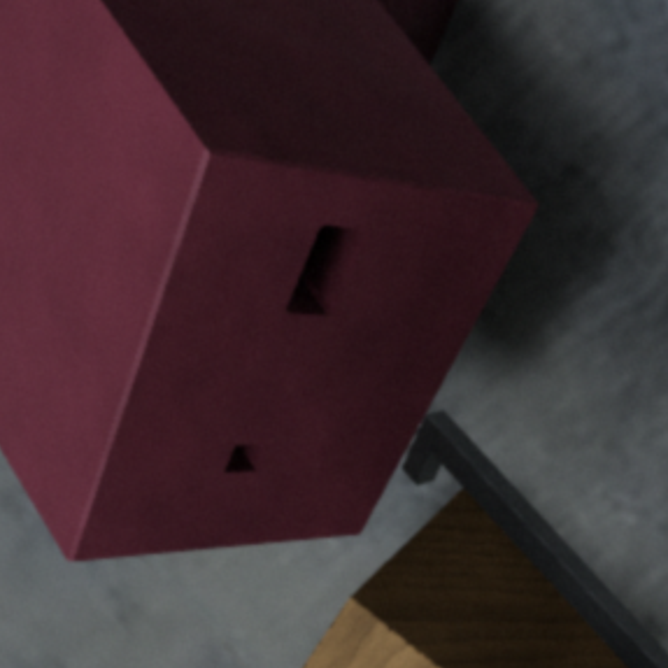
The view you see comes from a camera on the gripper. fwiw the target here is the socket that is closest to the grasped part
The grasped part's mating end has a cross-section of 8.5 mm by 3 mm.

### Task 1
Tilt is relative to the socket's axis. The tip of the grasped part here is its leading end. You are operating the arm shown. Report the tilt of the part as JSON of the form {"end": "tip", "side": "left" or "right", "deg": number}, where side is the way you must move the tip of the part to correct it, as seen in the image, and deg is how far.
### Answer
{"end": "tip", "side": "right", "deg": 7}
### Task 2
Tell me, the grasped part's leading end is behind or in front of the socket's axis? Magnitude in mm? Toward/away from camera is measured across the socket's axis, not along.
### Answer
0.4 mm in front
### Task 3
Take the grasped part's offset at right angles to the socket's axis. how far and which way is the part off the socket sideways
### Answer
2.3 mm left
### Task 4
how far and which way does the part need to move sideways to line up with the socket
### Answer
2.3 mm right
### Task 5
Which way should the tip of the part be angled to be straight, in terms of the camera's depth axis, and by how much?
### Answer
Away from the camera, 6°
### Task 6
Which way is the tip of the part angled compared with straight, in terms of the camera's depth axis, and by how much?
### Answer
Toward the camera, 6°
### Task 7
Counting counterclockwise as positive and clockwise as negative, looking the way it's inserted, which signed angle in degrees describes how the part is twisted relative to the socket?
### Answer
5°
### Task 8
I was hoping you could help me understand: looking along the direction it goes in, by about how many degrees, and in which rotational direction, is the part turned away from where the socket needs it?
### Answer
5° counterclockwise
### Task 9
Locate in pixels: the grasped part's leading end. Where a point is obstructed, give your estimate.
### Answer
(421, 438)
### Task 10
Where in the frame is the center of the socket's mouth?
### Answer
(327, 272)
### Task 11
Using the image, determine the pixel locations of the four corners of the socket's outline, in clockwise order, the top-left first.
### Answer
(321, 224), (370, 230), (332, 315), (284, 312)
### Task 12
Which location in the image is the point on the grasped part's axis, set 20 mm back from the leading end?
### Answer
(536, 565)
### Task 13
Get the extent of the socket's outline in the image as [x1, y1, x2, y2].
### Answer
[284, 224, 370, 315]
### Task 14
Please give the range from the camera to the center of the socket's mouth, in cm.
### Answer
16.3 cm
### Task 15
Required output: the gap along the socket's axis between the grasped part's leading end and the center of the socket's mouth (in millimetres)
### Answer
25.5
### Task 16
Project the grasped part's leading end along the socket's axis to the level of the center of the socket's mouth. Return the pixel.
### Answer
(309, 281)
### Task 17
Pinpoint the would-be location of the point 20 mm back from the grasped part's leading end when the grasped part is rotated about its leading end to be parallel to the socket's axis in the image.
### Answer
(516, 572)
